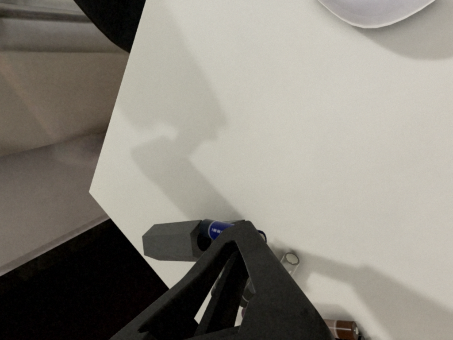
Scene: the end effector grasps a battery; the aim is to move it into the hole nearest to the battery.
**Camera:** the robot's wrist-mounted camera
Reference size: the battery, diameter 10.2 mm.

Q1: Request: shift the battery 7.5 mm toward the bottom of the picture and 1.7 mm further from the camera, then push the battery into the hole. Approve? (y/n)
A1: No. Tilt the battery's rear end 11° toward the top of the picture and 14° further from the camera, pivoting on its leading end. Then make that move, and push it straight in.

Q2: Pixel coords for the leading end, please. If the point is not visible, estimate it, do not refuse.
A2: (205, 227)

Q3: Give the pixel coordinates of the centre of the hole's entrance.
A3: (204, 240)

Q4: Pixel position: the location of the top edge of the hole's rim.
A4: (204, 230)

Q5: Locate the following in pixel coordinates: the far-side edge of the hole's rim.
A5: (211, 240)

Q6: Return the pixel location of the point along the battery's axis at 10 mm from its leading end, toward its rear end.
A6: (215, 229)

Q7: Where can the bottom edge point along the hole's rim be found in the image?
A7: (204, 251)

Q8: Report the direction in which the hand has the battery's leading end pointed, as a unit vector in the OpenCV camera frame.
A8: [-0.59, 0.02, 0.81]

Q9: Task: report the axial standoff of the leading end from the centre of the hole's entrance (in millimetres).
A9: 3.2

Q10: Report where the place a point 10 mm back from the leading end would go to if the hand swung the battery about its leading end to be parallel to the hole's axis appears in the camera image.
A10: (218, 226)

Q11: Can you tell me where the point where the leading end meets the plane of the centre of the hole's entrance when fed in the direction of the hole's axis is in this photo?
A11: (201, 227)
